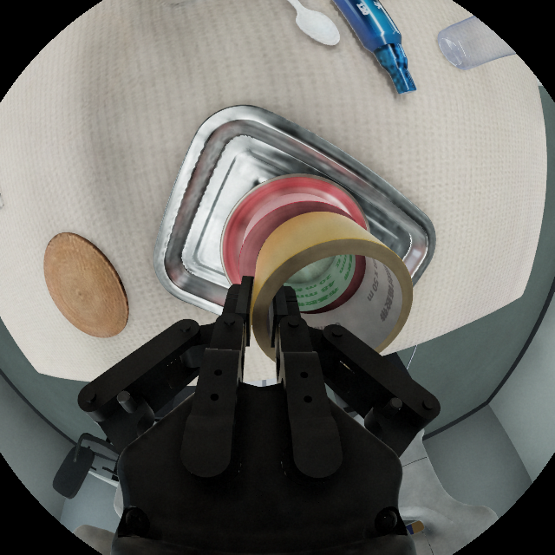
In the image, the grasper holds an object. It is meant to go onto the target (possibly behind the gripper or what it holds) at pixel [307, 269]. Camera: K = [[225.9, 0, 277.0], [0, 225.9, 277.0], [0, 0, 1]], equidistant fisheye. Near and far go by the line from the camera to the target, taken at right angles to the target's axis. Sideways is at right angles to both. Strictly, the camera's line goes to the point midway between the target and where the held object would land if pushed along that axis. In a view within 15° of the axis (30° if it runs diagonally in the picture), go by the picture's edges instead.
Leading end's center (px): x=318, y=272
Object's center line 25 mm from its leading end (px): x=325, y=290
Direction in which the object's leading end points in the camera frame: [-0.04, -0.47, 0.88]
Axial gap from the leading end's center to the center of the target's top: 3 mm
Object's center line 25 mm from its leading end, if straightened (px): x=326, y=289
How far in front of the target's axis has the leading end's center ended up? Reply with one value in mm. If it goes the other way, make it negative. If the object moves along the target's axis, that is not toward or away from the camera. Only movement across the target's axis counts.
-4
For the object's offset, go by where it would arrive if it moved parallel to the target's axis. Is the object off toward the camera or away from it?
away
